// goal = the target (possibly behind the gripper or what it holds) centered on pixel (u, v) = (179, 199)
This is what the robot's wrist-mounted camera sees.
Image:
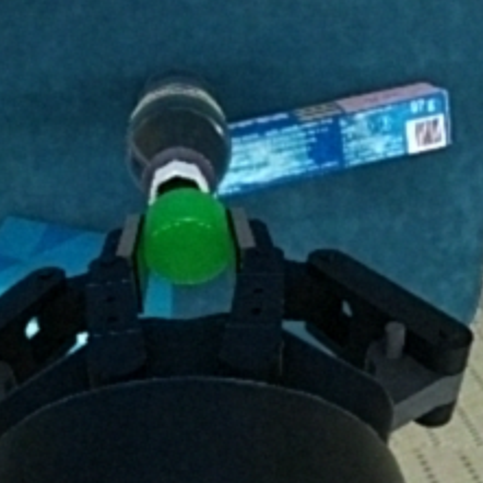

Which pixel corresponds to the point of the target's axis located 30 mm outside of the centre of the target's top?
(179, 228)
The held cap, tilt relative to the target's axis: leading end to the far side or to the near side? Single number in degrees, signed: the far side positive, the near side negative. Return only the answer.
-15
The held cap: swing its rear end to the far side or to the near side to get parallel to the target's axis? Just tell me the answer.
Near side
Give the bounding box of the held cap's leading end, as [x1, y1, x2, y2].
[145, 188, 226, 252]
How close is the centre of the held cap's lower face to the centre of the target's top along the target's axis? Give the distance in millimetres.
Can't tell exactly at this size: probably 19 to 42 mm. A closer look would settle it.
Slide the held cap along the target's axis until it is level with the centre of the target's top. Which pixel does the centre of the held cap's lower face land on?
(185, 199)
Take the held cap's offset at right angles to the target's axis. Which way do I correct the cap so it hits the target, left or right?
left
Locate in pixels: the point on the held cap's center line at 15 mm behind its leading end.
(187, 247)
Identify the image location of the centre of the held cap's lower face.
(186, 221)
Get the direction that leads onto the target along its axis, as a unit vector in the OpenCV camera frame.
[0.05, -0.30, 0.95]
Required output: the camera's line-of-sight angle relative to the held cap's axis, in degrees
38 deg
